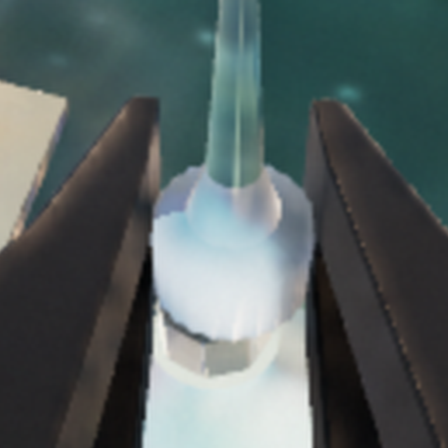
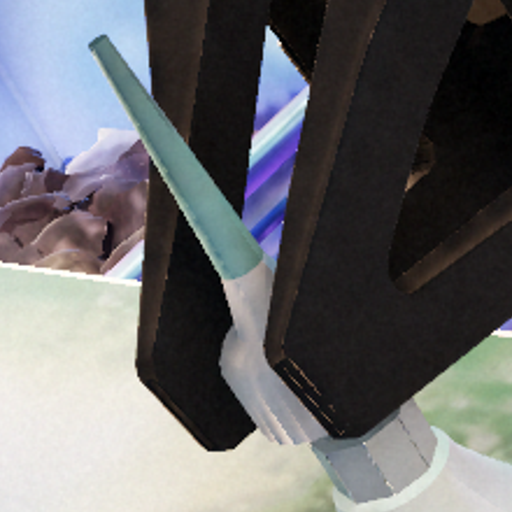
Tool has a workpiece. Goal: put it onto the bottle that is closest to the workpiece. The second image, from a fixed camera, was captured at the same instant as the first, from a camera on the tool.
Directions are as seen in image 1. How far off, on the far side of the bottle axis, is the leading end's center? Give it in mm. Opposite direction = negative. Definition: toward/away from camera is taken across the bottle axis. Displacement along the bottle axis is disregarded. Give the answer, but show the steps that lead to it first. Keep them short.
Image 1: leading end at [231, 275], bottle at [213, 294]
Image 2: leading end at [327, 395], bottle at [356, 413]
Let g be the gap along the axis, d the offset away from image 1's camera, and s the offset to the right in image 1
s ≈ 1.9 mm
In image 1 it looks 1.9 mm out along the axis: 0.53 g + 0.85 d - 0.01 s = 1.9
In image 2 it looks 3.2 mm out along the axis: 0.86 g - 0.36 d + 0.36 s = 3.2
Solving: g = 3.1 mm, d = 0.3 mm
=> 0.3
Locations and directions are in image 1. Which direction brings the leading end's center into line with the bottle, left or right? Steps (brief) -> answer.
Leading end at [231, 275], bottle at [213, 294]
Gap along the axis ≈ 3.1 mm
Pushed straight on, it lands at [231, 291]
Its miss has a component of 18.1 px right
Scale that way ≈ 9.61 px/mm
Offset = 18.1 / 9.61 = 1.9 mm
=> left
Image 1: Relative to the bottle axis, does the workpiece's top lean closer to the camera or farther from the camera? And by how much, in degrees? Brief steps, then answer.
Leading end at [231, 275]
30 mm back along its center line: [236, 80]
If it were straight, that would be at [230, 81]
The difference has a component of 0.9 px farther from the camera
At about 8.73 px/mm, that's 0.9 / 8.73 = 0.1 mm
Its top leans asin(0.1 / 30) = 0° that way
=> 0°
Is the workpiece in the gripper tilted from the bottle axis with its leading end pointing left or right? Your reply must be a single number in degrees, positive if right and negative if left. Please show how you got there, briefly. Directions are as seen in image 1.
Leading end at [231, 275]
30 mm back along its center line: [236, 80]
If it were straight, that would be at [230, 81]
The difference has a component of 5.8 px right
At about 11.98 px/mm, that's 5.8 / 11.98 = 0.5 mm
Its top leans asin(0.5 / 30) = 1° that way, so its leading end points left
=> -1
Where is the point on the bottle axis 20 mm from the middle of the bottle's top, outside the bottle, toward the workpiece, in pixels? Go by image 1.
[210, 180]
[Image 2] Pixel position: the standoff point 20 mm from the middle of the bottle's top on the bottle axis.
[267, 271]
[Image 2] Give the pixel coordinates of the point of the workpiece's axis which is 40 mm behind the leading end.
[133, 96]
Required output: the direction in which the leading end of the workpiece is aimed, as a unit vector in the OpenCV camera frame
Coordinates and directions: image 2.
[0.48, 0.76, 0.43]
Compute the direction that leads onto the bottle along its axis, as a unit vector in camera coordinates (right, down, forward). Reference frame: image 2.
[0.47, 0.77, 0.44]
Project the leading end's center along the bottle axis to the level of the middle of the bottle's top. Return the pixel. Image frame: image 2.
[341, 417]
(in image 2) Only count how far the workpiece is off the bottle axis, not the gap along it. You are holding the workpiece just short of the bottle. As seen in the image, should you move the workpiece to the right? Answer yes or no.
Yes
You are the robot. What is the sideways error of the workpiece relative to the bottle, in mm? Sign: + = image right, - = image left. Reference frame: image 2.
-1.6 mm
